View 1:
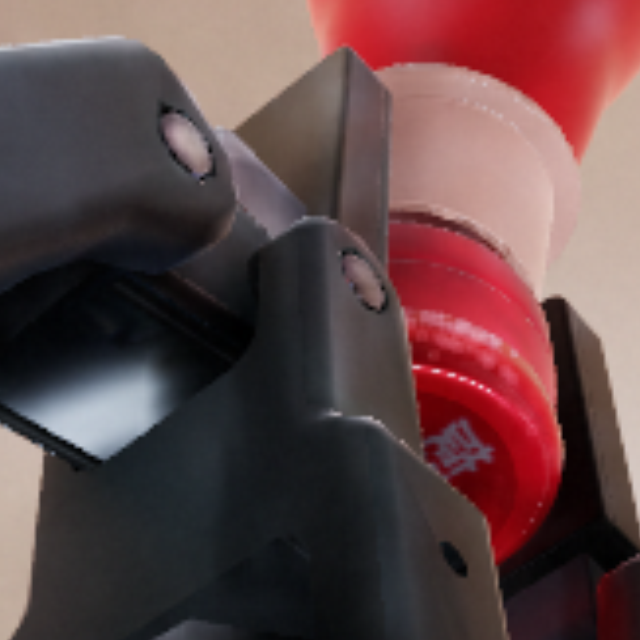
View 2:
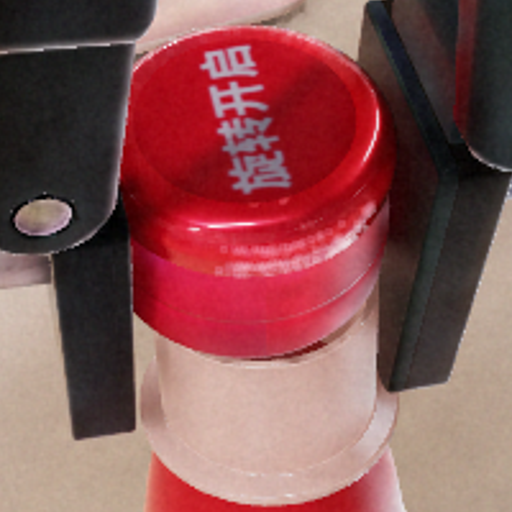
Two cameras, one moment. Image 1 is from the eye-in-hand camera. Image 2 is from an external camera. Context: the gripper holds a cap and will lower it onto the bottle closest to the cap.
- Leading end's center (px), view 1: x=394, y=352
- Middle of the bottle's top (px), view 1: x=408, y=305
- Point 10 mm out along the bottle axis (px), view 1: x=391, y=379
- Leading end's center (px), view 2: x=242, y=244
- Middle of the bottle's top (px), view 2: x=262, y=281
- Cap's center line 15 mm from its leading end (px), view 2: x=243, y=147
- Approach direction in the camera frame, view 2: [0.11, 0.75, 0.65]
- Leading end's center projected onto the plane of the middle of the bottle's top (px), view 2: x=243, y=270
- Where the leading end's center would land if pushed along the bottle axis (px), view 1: x=401, y=325
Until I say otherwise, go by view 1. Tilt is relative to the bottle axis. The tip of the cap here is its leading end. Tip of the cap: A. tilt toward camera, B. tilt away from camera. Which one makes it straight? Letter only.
A
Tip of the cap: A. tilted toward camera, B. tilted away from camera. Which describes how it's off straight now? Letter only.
B
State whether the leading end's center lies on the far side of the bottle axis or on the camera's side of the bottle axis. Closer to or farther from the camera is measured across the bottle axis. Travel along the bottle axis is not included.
Far side
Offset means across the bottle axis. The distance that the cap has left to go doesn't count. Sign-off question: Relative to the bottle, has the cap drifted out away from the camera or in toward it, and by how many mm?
Out away from the camera, 2.6 mm
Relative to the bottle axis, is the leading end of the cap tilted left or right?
Left
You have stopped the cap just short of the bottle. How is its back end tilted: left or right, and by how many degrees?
Right, 7°
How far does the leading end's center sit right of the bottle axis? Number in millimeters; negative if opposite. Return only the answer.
-0.2
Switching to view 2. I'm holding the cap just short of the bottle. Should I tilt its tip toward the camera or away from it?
Toward the camera.
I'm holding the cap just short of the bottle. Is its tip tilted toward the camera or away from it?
Away from the camera.
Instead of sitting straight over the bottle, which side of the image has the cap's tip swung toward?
Left
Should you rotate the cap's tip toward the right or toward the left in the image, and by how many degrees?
Toward the right, 2°
